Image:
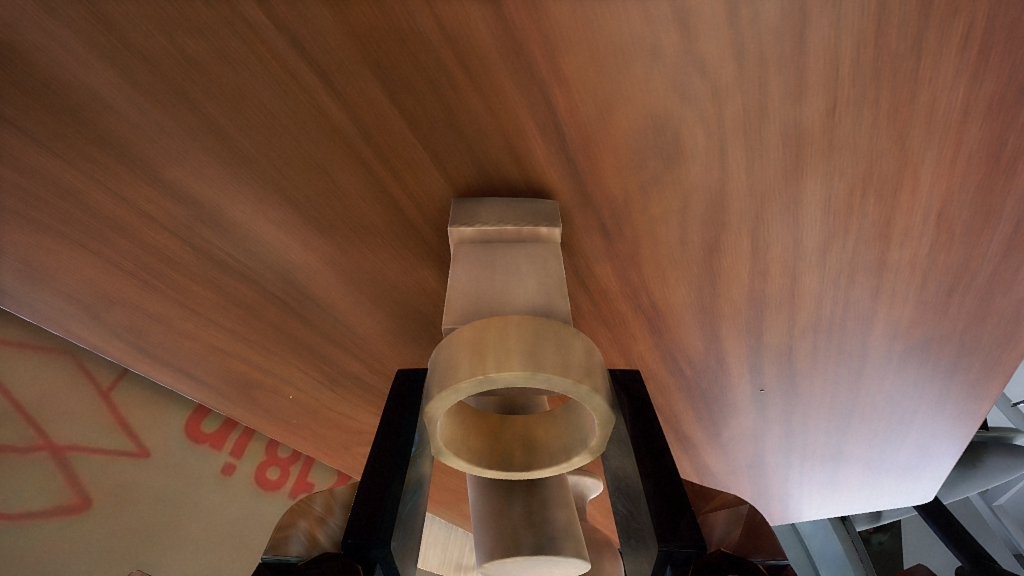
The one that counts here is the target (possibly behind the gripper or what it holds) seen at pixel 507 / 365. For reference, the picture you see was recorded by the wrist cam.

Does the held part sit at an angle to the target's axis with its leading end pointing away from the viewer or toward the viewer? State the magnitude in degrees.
4 deg away
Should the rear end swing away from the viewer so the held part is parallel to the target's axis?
yes
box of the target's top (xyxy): [439, 325, 573, 398]
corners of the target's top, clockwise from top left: [439, 328], [573, 325], [562, 396], [453, 398]
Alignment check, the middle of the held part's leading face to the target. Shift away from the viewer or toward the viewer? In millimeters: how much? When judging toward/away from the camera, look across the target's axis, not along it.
0 mm
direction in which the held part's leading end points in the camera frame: [-0.01, -0.66, 0.76]
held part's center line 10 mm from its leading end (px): [516, 412]
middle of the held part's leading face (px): [516, 374]
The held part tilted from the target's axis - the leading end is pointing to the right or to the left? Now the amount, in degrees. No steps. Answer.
0 deg
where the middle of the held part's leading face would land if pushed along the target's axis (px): [515, 365]
